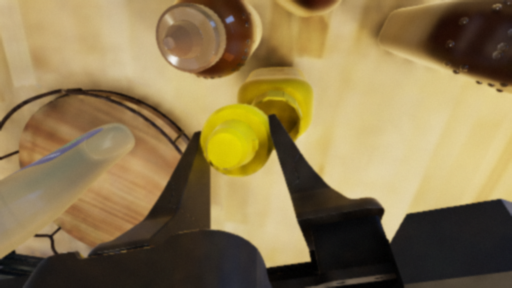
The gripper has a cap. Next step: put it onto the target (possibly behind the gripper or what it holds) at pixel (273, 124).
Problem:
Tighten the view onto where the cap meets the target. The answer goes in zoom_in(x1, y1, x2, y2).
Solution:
zoom_in(170, 40, 350, 220)
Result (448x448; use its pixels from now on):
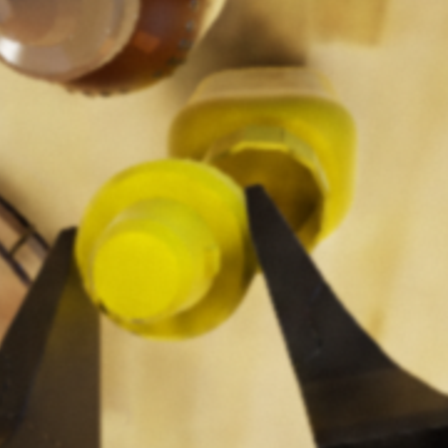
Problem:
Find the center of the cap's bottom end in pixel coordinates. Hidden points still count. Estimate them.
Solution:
(177, 243)
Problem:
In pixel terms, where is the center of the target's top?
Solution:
(258, 211)
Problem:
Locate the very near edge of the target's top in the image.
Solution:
(274, 142)
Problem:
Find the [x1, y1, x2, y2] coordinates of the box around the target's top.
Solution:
[188, 141, 329, 274]
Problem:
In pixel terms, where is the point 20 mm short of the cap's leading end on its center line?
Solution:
(161, 255)
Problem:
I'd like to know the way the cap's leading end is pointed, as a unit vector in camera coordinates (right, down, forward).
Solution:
[0.12, -0.16, 0.98]
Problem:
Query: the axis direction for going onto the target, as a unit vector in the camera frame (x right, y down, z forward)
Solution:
[0.08, -0.41, 0.91]
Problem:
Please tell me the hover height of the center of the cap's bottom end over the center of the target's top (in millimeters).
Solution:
6.7
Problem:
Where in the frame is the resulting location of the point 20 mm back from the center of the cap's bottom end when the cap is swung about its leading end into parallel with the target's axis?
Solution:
(165, 279)
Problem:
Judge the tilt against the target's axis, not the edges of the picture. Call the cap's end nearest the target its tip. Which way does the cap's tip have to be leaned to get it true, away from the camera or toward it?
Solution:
Toward
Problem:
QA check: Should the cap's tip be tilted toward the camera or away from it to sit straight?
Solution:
The tip should be tilted 15° toward the camera.
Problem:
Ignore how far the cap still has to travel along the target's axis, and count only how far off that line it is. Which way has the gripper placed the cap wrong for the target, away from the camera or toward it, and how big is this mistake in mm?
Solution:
Away from the camera, 10.1 mm.
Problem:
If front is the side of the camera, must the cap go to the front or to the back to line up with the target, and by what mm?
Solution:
To the front, 10.1 mm.
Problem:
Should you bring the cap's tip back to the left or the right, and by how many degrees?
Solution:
The left, 5°
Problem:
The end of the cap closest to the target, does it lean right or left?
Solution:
It leans right.
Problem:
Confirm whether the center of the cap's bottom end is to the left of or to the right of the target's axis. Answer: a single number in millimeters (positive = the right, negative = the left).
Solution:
-18.0
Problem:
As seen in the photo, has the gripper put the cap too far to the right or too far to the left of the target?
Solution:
It has put it too far to the left.
